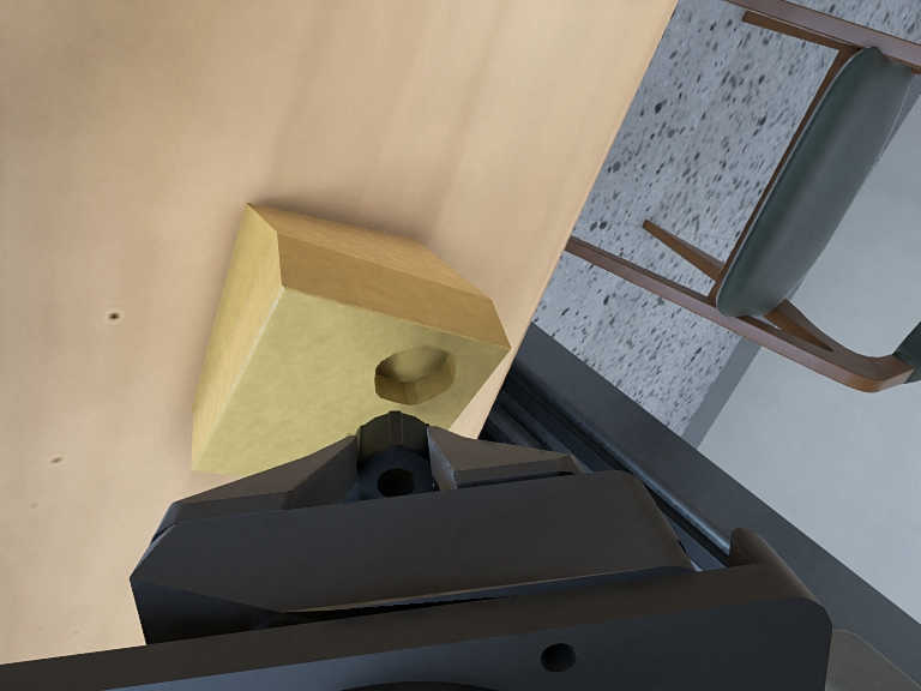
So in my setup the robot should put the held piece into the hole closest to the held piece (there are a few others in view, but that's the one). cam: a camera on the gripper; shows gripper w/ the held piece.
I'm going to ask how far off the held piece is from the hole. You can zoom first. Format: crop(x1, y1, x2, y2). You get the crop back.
crop(240, 290, 520, 570)
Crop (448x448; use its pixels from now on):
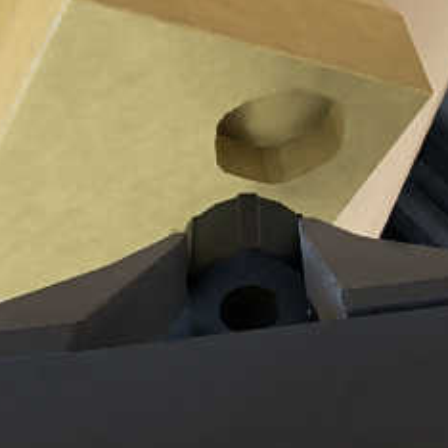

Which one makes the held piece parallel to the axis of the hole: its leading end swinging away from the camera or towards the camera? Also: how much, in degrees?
towards, 16°

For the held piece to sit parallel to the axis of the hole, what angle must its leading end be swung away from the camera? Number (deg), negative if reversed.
-16

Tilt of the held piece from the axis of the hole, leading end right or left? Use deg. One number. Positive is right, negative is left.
5

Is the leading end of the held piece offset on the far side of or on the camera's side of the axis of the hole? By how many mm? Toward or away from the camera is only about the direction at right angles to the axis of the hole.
far side, 1 mm

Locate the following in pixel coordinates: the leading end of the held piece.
(247, 244)

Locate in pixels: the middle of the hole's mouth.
(280, 137)

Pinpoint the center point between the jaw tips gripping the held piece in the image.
(249, 261)

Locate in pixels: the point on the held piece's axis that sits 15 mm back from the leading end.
(250, 306)

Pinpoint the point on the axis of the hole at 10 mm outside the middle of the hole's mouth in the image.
(292, 180)

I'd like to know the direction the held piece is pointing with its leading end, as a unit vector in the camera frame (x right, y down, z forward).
[-0.11, -0.49, 0.86]

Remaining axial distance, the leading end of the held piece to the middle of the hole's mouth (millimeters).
20 mm

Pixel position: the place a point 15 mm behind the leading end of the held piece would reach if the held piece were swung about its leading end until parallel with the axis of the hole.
(263, 322)

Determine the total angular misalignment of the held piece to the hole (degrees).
17°
